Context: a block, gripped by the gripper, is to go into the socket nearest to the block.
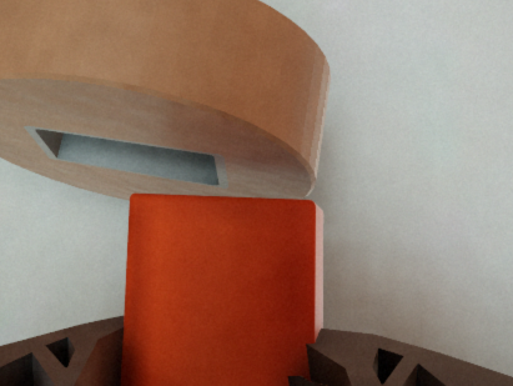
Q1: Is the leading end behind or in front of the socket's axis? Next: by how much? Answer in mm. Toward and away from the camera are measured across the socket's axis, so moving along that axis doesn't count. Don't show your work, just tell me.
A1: 9.5 mm in front
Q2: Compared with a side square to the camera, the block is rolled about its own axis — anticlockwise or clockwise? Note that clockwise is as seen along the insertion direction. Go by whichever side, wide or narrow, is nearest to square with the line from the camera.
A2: Anticlockwise
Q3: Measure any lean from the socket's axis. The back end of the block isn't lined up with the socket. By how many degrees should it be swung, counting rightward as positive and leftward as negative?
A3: -9°
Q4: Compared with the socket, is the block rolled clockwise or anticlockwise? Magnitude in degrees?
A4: 8° anticlockwise
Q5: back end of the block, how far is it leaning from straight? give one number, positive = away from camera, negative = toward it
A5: +8°
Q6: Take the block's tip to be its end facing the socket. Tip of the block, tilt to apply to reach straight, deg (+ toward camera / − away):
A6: -8°
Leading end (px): (228, 197)
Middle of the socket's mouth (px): (130, 157)
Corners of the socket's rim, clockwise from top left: (32, 127), (213, 155), (219, 186), (58, 160)
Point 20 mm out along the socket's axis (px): (103, 272)
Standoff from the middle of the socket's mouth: 5.9 mm
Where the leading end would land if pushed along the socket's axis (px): (235, 162)
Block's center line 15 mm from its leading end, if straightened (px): (211, 291)
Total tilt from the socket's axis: 12°
